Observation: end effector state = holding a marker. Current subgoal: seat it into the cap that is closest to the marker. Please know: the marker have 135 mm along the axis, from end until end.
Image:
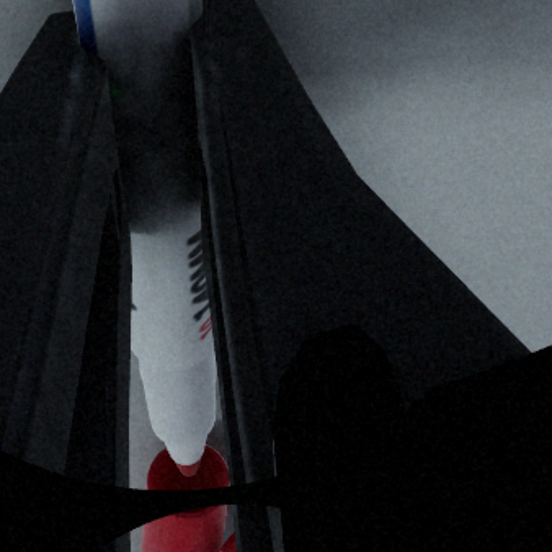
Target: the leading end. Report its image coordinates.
(189, 471)

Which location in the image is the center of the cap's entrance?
(188, 478)

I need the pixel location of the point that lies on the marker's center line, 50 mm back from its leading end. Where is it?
(164, 251)

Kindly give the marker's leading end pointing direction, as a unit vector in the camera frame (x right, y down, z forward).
[-0.03, 0.71, 0.71]

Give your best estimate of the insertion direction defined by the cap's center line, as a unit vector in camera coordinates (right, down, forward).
[-0.11, 0.73, 0.67]

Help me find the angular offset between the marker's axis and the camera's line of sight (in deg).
25 deg

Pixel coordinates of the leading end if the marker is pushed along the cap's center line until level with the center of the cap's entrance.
(188, 481)

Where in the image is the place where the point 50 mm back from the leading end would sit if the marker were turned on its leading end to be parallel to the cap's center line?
(209, 237)

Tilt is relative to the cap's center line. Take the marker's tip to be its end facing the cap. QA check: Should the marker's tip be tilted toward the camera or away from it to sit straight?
The tip should be tilted 2° toward the camera.

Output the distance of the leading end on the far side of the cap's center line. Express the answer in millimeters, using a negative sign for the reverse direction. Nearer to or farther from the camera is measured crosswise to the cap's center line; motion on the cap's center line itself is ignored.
0

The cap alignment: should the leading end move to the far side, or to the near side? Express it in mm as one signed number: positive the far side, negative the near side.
0

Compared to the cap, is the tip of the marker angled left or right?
Right.

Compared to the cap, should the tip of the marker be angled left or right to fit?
Left.
